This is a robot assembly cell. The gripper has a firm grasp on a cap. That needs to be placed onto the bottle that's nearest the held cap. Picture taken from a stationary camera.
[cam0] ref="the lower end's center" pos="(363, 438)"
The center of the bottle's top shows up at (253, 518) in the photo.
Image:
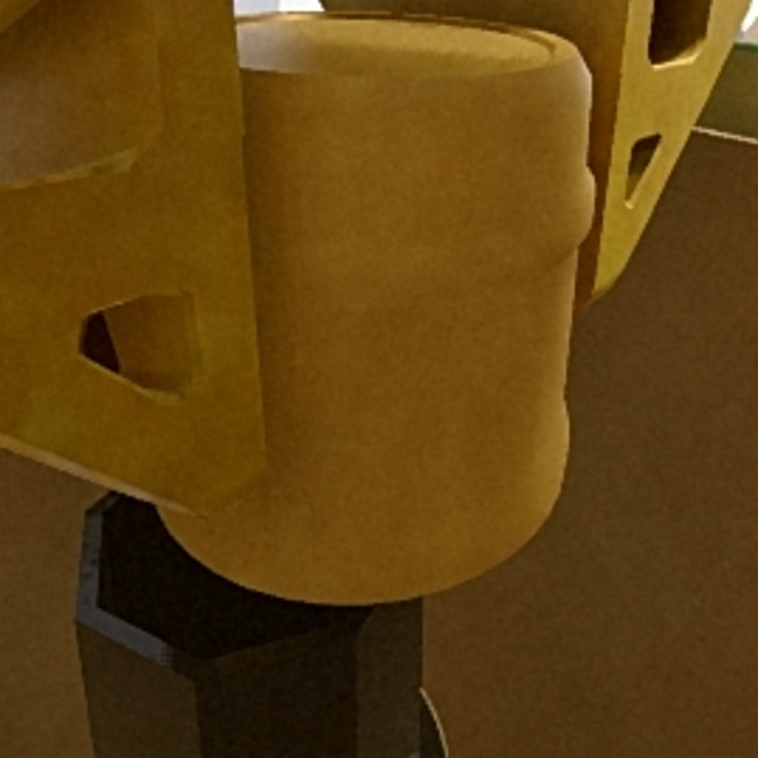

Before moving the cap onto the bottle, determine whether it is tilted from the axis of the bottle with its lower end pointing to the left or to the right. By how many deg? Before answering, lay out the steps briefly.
Lower end at (363, 438)
30 mm back along its center line: (368, 89)
If it were straight, that would be at (364, 91)
The difference has a component of 4.7 px to the right
At about 13.73 px/mm, that's 4.7 / 13.73 = 0.3 mm
Its back end leans asin(0.3 / 30) = 1° that way, so its lower end points to the left
Final answer: 1° left

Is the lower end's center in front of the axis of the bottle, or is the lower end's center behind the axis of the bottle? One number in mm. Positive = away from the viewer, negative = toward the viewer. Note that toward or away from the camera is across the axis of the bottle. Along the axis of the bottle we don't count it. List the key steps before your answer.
Lower end at (363, 438), bottle at (253, 518)
Gap along the axis ≈ 6.1 mm
Pushed straight on, it lands at (363, 497)
Its miss has a component of 9.9 px away from the viewer
Scale that way ≈ 8.61 px/mm
Offset = 9.9 / 8.61 = 1.1 mm
Final answer: 1.1

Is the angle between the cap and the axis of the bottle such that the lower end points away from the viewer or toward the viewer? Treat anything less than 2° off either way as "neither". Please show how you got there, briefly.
If it were straight, the cap would be seen about 52° from end-on
It's seen about 53° from end-on
Its back end leans 53 - 52 = 1° away from the viewer, so its lower end points toward the viewer
Final answer: neither
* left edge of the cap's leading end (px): (152, 454)
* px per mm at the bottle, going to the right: 12.4
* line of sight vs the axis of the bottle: 48°
